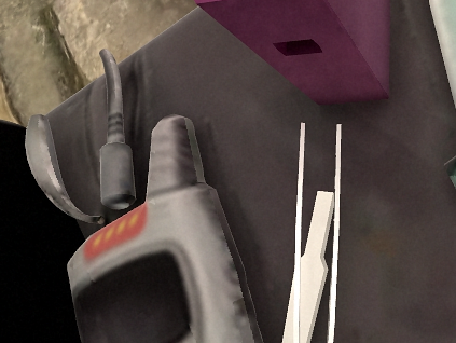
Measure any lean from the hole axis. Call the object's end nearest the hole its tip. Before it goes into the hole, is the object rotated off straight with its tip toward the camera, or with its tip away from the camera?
It's rotated with its tip away from the camera.

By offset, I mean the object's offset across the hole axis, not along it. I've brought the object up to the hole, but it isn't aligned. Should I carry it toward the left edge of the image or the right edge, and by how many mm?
The left edge, 5.8 mm

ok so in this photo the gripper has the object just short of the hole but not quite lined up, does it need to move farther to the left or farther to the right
farther to the left

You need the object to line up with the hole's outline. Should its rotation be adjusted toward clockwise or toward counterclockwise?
It should be adjusted toward counterclockwise.

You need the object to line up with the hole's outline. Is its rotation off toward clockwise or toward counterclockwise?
It's off toward clockwise.
